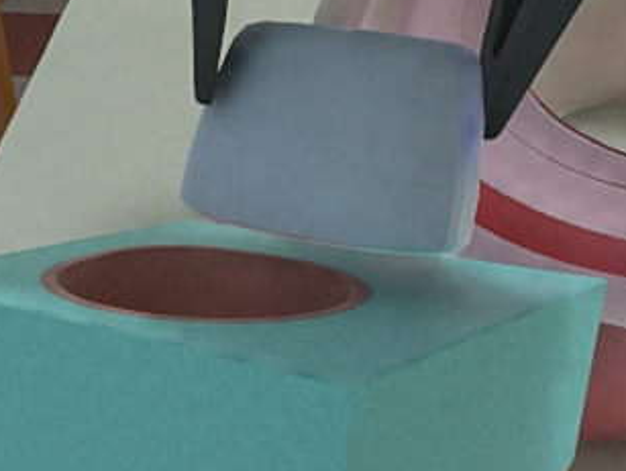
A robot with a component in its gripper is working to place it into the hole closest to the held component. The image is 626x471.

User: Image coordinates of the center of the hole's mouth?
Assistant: [202, 277]

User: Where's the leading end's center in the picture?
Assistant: [317, 223]

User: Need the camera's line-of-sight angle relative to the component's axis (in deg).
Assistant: 83

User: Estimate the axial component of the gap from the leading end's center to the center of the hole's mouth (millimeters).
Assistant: 10.3

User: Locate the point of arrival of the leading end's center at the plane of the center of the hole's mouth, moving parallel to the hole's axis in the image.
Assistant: [313, 269]

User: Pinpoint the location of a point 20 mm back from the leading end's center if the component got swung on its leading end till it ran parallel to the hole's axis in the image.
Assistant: [325, 128]

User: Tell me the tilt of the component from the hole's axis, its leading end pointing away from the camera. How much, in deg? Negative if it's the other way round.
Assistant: -2

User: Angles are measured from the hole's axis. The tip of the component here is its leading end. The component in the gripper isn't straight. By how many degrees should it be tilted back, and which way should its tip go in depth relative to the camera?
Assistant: 2°, tip away from the camera

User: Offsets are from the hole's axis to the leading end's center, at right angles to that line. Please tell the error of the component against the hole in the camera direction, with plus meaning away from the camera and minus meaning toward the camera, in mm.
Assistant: +12.9 mm

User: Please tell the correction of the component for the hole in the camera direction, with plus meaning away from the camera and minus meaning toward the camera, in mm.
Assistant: -12.9 mm

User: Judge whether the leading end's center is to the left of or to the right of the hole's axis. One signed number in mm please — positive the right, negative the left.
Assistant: 23.9

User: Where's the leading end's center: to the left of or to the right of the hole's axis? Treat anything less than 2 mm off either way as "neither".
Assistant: Right

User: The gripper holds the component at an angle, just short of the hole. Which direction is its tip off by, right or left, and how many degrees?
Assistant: Left, 7 degrees

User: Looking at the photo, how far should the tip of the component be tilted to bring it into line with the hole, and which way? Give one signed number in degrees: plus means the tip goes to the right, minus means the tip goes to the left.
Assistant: 7°
